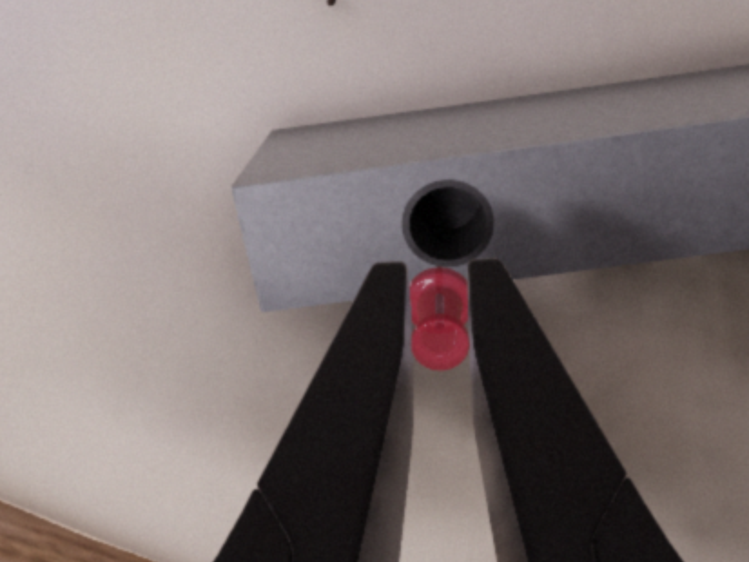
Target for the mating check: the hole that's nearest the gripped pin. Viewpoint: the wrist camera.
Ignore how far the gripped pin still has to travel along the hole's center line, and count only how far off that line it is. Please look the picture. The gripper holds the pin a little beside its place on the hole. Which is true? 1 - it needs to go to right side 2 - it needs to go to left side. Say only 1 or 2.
1
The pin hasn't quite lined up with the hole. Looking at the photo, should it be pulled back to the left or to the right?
It should be pulled back to the right.
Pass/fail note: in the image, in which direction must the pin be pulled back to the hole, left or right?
Right
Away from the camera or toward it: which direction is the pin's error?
Away from the camera.
